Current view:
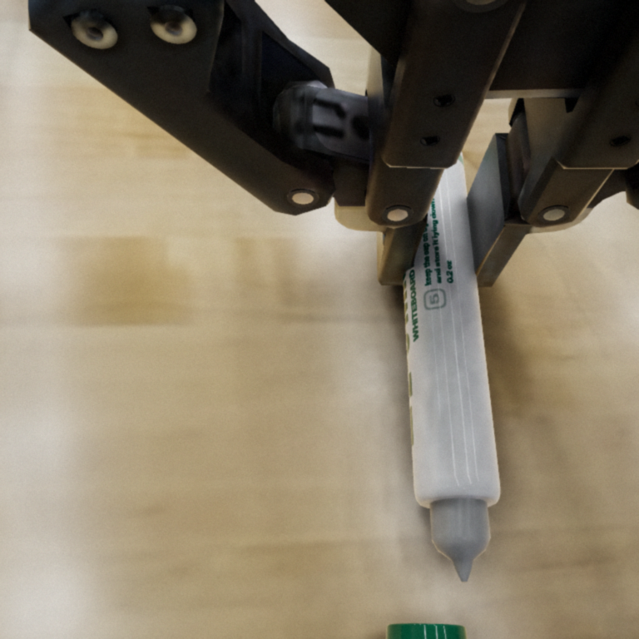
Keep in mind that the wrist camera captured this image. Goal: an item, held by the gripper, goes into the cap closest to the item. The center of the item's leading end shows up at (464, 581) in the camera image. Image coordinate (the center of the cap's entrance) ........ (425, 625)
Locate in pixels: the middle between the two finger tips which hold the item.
(432, 254)
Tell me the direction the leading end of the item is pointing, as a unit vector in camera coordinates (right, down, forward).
[-0.01, 0.89, -0.46]
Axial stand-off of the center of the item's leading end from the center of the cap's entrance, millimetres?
7.8 mm
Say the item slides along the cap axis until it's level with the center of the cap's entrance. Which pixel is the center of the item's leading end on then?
(467, 626)
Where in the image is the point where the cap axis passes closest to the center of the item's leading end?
(423, 582)
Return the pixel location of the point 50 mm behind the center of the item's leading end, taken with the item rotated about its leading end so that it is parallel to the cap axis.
(446, 350)
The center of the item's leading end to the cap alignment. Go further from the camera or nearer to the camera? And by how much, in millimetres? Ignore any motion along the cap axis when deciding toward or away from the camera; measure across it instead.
Can't tell exactly from this view: probably between 5.0 mm nearer and 9.0 mm further. A closer look or another angle would help.
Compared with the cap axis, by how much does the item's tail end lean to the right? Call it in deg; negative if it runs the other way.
0
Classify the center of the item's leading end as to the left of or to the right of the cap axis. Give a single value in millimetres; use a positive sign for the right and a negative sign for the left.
7.9
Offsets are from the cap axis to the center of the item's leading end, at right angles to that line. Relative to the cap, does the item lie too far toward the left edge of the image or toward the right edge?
It lies too far toward the right edge.
